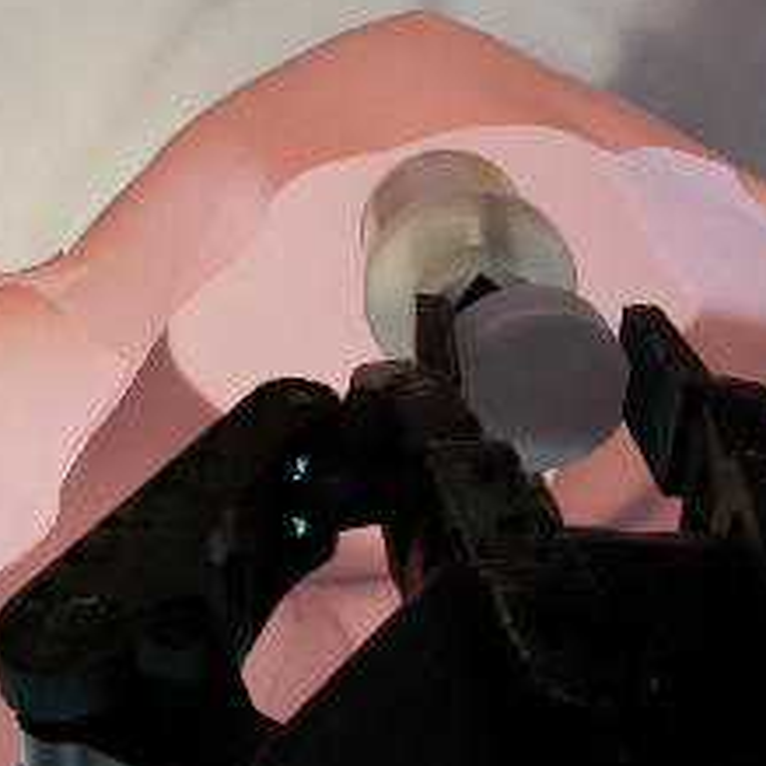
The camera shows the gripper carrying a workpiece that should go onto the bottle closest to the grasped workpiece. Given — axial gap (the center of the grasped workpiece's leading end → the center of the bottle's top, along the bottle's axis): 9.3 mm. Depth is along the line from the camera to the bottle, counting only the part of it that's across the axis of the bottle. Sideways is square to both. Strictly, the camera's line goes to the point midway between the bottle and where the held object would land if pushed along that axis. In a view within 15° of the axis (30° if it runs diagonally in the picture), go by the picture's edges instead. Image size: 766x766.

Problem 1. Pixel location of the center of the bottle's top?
(487, 334)
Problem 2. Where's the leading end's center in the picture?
(524, 364)
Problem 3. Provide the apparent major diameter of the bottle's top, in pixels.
136
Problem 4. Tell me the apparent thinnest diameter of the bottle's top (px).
124
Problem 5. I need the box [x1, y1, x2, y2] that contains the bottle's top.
[420, 270, 555, 395]
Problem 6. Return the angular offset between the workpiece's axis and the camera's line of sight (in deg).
35
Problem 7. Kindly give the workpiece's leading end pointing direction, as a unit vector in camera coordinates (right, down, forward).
[-0.03, -0.42, 0.91]
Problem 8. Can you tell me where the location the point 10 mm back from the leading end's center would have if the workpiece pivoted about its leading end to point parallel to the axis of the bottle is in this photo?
(535, 385)
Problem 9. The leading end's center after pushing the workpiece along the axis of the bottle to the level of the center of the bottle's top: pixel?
(516, 347)
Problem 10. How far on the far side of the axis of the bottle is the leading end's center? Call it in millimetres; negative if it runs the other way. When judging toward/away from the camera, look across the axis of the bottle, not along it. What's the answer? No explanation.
5.8
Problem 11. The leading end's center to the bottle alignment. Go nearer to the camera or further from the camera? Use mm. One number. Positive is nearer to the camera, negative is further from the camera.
5.8
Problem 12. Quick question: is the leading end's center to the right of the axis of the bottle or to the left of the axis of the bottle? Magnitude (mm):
4.6 mm right
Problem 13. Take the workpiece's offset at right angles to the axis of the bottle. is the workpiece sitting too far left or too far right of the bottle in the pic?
too far right
